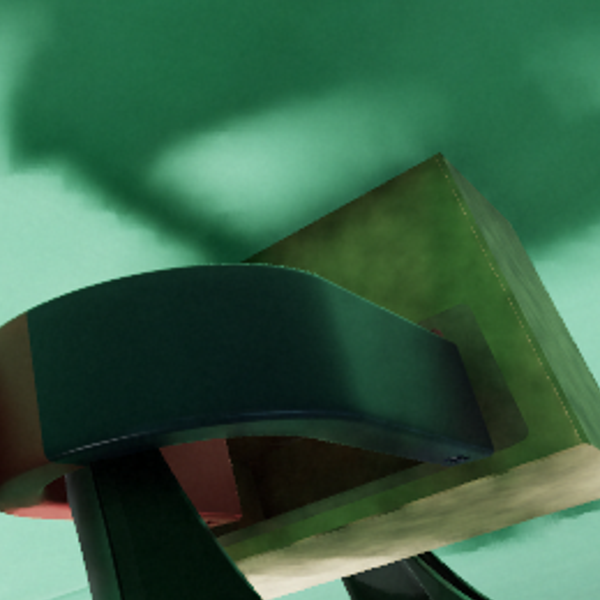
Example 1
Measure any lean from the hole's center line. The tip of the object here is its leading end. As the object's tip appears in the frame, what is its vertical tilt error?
Tip tilted up
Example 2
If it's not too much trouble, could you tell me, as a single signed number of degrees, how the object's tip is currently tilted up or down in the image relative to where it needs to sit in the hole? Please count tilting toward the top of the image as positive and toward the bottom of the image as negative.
+4°
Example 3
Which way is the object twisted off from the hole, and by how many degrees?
Clockwise, 5°
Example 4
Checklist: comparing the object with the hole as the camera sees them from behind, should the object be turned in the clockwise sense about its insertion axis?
No
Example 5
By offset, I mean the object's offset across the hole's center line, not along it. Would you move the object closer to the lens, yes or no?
No
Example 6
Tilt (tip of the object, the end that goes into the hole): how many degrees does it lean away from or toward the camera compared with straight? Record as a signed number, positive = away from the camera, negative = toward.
3°
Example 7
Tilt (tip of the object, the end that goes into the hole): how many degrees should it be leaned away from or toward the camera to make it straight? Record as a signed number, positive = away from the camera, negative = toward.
-3°
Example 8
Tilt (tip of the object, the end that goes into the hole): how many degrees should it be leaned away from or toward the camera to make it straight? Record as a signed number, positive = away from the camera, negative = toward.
-3°
